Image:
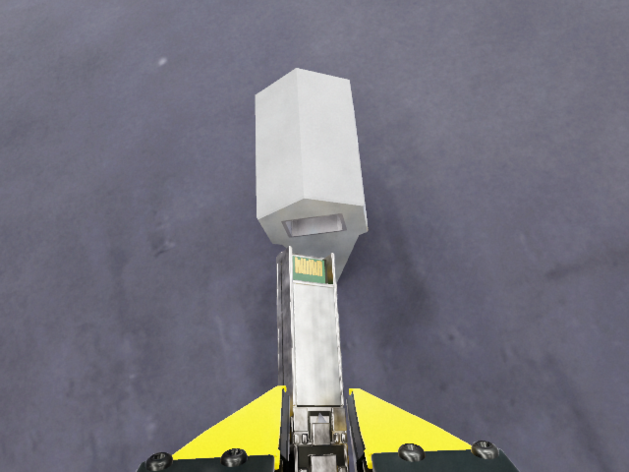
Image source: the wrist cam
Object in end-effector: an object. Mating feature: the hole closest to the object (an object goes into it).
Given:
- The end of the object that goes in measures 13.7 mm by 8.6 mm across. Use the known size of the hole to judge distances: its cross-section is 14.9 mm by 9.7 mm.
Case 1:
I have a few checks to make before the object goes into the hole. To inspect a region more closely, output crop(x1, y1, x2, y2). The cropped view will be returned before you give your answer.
crop(170, 142, 500, 472)
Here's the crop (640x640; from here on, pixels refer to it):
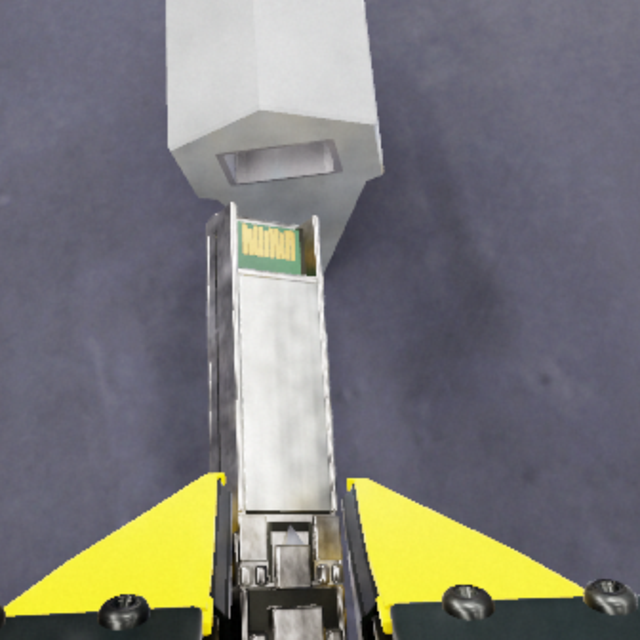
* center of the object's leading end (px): (262, 215)
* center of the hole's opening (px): (280, 163)
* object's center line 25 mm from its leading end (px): (269, 395)
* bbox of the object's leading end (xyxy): [204, 196, 320, 232]
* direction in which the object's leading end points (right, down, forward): [-0.04, -0.91, 0.42]
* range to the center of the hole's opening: 13.8 cm
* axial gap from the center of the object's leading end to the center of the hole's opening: 8.1 mm
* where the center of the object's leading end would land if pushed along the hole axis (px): (259, 162)

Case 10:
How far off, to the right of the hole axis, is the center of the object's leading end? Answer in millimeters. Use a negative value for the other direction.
-3.0

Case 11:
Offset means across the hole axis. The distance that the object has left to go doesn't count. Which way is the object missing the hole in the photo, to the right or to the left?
It's missing it to the left.

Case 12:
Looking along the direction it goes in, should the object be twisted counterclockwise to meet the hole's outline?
Yes.

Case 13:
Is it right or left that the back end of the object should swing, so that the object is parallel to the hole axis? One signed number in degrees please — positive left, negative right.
-1

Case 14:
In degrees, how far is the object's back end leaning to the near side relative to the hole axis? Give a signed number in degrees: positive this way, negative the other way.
0

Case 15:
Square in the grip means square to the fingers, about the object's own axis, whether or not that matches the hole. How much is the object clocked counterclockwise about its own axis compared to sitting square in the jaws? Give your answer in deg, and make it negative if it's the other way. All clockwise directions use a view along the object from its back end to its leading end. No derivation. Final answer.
-27
